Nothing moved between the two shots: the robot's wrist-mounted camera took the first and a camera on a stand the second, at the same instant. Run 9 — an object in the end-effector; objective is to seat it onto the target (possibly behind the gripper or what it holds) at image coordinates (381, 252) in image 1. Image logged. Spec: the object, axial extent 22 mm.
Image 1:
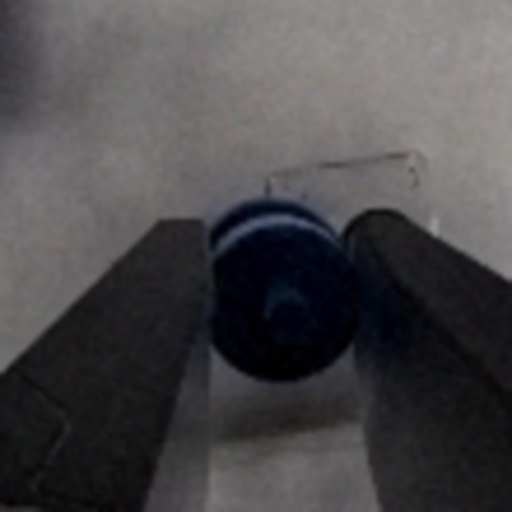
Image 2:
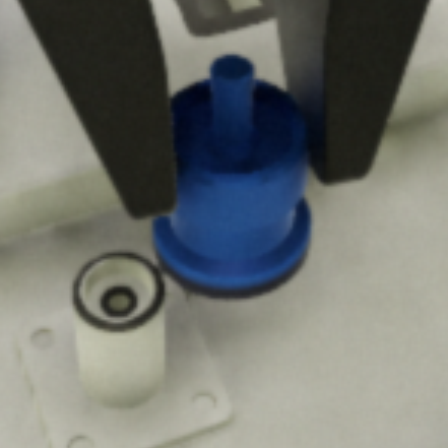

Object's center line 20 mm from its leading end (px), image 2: [232, 85]
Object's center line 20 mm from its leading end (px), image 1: [288, 318]
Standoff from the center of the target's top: 1.6 mm

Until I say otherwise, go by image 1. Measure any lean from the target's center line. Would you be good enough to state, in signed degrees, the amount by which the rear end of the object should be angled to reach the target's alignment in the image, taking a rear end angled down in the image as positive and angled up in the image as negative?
-6°

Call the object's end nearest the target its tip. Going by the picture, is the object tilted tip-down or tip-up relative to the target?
tip-up

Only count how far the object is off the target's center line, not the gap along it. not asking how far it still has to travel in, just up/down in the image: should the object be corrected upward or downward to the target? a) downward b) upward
b

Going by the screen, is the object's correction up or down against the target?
The correction is up on the screen.
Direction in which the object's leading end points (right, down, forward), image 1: [-0.02, -0.01, 1.00]
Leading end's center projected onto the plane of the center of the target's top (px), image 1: [267, 272]
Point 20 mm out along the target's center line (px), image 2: [111, 156]
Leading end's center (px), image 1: [268, 273]
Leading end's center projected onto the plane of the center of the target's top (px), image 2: [231, 249]
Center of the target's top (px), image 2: [118, 288]
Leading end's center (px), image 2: [232, 239]

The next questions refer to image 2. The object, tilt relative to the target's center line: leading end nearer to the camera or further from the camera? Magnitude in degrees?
Nearer, 6°

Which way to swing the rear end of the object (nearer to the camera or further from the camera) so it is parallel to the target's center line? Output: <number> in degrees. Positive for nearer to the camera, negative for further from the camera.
6
